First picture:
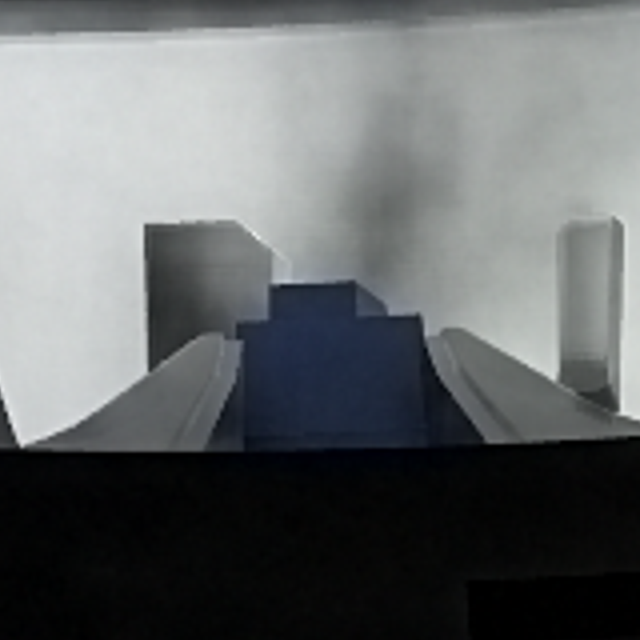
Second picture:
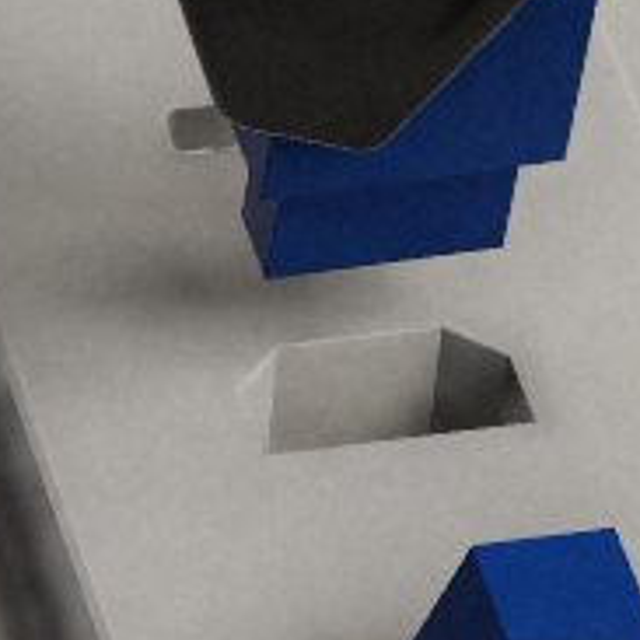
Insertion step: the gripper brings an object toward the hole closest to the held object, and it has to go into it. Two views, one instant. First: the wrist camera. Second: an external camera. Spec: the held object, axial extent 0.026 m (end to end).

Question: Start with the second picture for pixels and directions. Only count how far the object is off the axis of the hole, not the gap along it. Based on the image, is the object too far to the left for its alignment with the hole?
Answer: Yes

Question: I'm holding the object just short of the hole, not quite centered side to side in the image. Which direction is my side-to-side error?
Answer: Leftward.

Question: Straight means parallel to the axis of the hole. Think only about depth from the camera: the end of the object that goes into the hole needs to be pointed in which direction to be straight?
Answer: Toward the camera

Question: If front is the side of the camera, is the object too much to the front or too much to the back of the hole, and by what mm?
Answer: Too much to the back, 6.9 mm.

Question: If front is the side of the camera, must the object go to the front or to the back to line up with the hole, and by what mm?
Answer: To the front, 6.9 mm.

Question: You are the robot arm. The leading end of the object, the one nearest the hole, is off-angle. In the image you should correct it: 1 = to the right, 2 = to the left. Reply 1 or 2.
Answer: 1

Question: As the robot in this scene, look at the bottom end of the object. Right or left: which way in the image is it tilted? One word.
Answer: left
